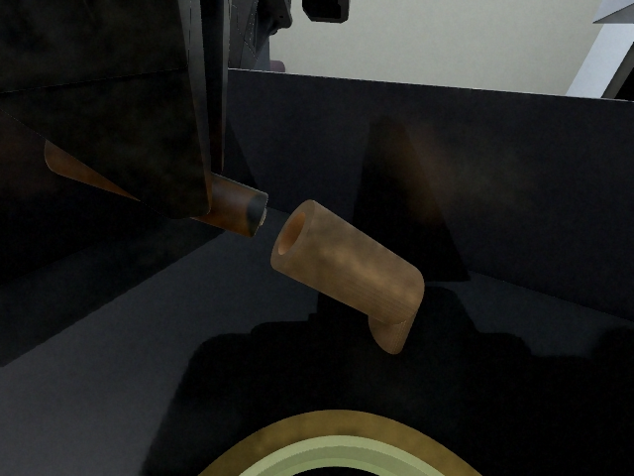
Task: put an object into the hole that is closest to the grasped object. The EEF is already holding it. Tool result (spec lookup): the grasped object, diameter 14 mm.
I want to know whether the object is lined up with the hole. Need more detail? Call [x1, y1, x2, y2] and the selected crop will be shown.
[170, 150, 300, 280]
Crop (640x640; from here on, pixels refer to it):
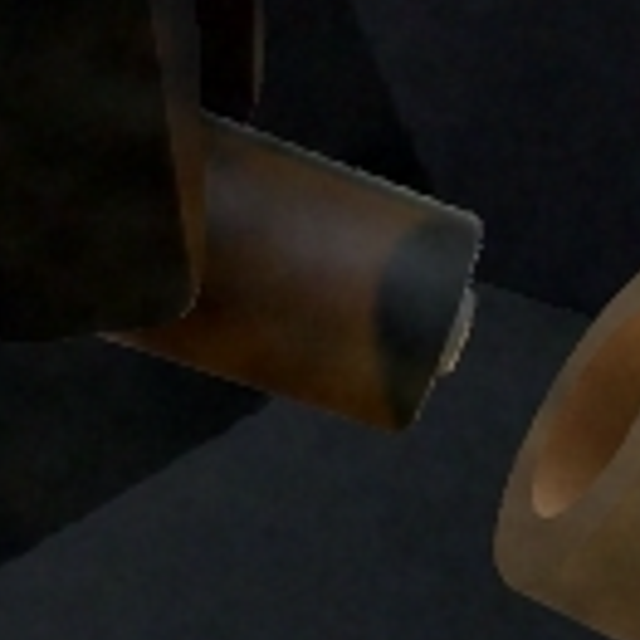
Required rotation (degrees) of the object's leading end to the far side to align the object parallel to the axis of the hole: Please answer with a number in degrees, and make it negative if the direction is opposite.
+6
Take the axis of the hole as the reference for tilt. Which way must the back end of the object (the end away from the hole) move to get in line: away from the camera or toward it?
Toward it
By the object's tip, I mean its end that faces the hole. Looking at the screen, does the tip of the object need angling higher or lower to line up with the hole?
Lower
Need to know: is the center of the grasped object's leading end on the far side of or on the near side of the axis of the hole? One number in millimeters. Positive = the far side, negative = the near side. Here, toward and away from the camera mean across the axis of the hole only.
+0.3
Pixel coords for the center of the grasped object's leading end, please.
(463, 335)
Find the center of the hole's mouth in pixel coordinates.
(596, 410)
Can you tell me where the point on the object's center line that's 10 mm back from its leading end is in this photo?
(299, 276)
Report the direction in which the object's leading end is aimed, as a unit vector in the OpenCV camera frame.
[0.90, 0.32, 0.30]
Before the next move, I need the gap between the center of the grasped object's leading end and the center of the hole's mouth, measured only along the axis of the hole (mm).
9.7
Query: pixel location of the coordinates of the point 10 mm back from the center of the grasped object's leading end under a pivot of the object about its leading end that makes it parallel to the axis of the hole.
(312, 249)
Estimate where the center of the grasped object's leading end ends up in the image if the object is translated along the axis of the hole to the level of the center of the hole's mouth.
(595, 410)
